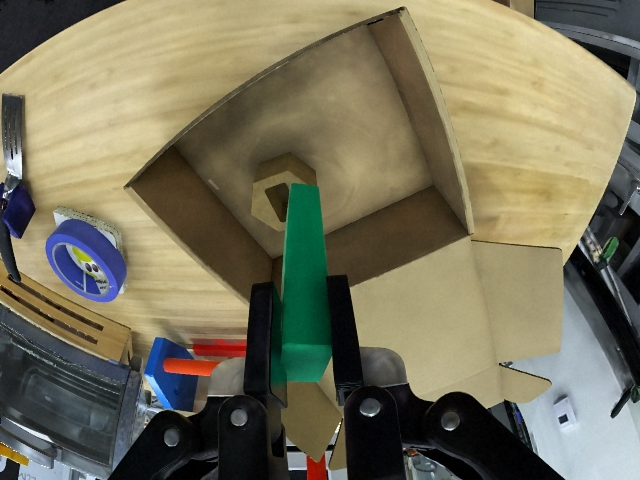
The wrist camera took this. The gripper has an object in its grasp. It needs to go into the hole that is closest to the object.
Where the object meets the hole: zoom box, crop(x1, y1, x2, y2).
crop(130, 90, 520, 480)
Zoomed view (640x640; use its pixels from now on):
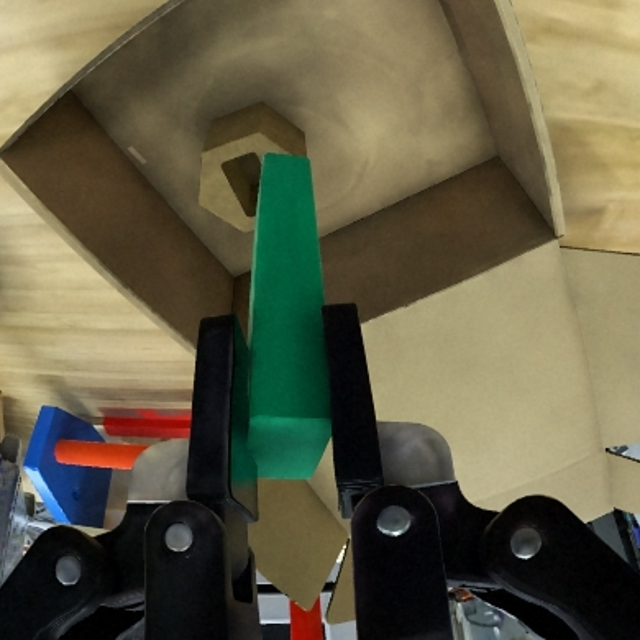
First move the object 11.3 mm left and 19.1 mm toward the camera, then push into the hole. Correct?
No. That move goes the wrong way. Turn the object 28 degrees counterclockwise, as seen from its rear end. Move the object 11.3 mm left and 19.1 mm away from the camera. Then guide it straight in.
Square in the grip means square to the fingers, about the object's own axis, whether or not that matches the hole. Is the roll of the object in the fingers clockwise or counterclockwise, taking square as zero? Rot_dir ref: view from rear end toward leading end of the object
Clockwise
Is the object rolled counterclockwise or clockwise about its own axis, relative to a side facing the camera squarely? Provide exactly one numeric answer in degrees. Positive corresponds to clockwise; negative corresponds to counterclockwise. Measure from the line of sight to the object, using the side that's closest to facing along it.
7
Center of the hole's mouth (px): (251, 186)
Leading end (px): (281, 192)
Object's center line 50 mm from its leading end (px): (281, 303)
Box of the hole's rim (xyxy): [219, 150, 281, 218]
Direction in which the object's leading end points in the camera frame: [-0.05, -0.64, 0.77]
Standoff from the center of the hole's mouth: 33.5 mm
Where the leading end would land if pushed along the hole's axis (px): (281, 146)
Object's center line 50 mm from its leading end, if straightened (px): (283, 302)
